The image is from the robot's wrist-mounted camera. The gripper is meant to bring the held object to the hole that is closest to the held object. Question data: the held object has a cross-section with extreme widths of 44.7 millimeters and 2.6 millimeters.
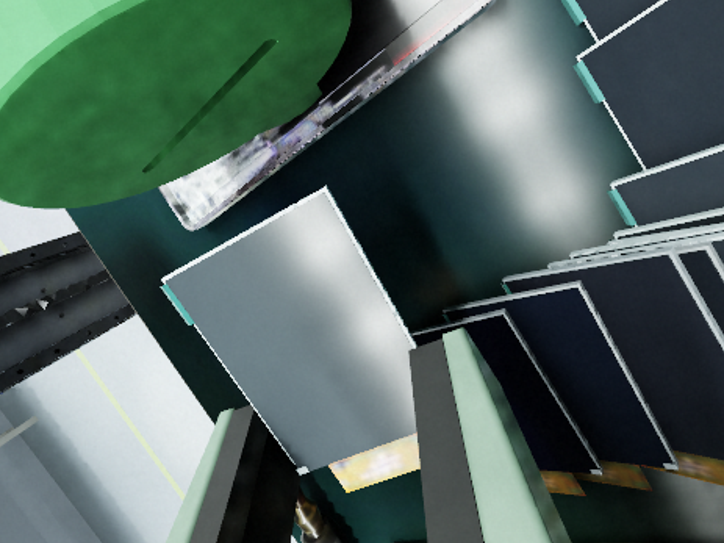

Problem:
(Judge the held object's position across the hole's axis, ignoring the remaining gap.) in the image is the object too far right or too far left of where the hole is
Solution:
too far left
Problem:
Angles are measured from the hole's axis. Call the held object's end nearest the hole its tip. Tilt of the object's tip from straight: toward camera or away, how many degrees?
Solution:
Toward, 6°
